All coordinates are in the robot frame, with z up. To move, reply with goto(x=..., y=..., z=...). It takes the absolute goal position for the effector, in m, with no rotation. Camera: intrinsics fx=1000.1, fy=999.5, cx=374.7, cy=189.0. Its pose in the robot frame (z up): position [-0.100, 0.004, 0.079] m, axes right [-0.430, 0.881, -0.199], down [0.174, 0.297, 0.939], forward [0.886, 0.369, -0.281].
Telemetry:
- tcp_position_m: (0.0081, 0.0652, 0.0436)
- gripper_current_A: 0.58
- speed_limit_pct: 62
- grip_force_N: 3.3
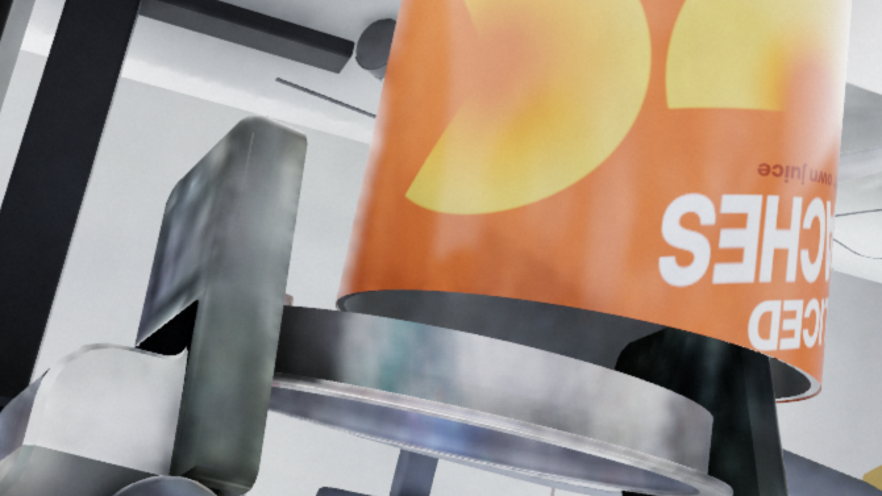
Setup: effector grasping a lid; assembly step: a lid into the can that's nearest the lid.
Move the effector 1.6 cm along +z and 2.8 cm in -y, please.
goto(x=0.0081, y=0.0372, z=0.0596)

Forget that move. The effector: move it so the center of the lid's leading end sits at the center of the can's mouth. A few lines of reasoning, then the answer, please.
Now at (0.0081, 0.0652, 0.0436)
Move by (0.0051, 0.0191, -0.0078)
x: 0.0081 + 0.0051 = 0.0132
y: 0.0652 + 0.0191 = 0.0843
z: 0.0436 - 0.0078 = 0.0358
So: goto(x=0.0132, y=0.0843, z=0.0358)

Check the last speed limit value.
62%
